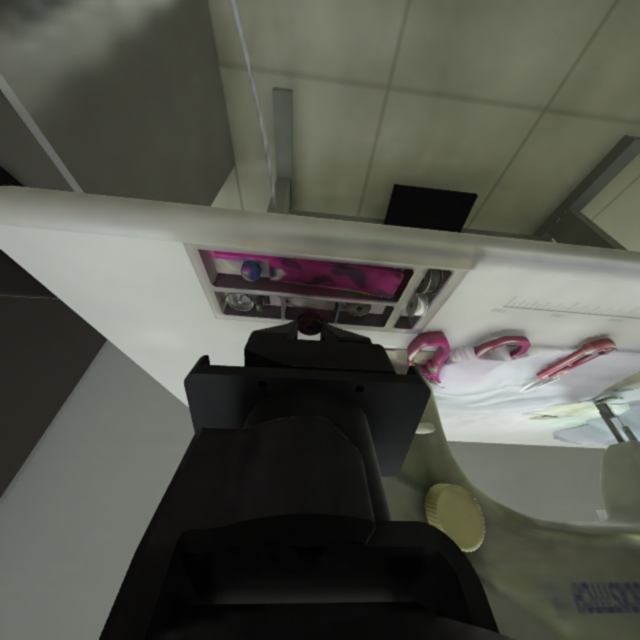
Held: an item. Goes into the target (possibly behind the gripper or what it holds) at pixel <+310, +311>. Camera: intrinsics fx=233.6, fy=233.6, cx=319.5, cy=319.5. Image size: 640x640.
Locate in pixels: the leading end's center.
(310, 320)

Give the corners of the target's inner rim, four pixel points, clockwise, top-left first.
(282, 296), (339, 301), (334, 323), (283, 319)

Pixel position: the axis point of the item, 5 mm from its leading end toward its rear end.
(309, 324)

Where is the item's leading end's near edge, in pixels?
(310, 311)

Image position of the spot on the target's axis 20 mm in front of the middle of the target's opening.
(308, 331)

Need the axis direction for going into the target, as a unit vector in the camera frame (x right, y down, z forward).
[0.03, -0.80, 0.60]

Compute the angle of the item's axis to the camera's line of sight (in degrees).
47

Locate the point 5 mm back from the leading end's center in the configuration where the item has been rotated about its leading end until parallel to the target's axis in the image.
(309, 324)

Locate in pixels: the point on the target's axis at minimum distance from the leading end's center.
(309, 314)

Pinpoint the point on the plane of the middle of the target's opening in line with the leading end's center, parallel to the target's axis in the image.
(310, 316)

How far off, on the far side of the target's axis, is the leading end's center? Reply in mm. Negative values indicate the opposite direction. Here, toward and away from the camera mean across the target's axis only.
7.7

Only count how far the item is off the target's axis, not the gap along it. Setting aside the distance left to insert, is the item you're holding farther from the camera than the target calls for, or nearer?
Farther

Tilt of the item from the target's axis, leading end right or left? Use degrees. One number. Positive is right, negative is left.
0

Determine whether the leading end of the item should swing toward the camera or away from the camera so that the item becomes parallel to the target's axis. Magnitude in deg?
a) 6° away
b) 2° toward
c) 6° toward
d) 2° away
c

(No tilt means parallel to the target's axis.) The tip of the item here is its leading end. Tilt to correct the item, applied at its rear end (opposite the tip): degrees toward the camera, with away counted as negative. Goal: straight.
-6°
